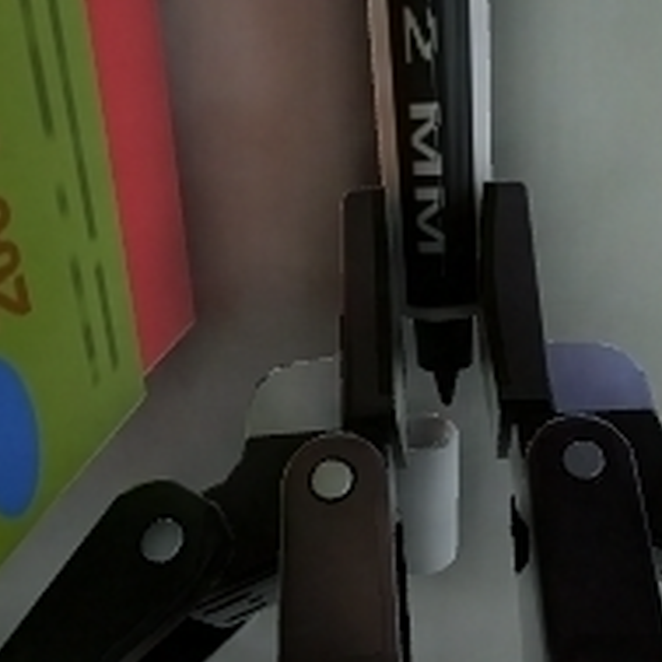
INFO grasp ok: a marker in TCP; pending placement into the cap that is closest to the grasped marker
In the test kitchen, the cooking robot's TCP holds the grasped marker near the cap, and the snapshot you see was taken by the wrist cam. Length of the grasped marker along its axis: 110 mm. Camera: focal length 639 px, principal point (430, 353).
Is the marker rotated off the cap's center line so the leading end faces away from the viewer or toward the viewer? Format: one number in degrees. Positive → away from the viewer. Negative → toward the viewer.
0.0
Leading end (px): (447, 402)
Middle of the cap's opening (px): (412, 430)
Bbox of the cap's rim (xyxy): [380, 415, 445, 447]
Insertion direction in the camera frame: [0.04, 0.93, 0.37]
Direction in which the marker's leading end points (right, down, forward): [0.05, 0.93, 0.37]
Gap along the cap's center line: 7 mm
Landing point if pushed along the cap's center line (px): (448, 434)
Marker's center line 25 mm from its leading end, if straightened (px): (442, 265)
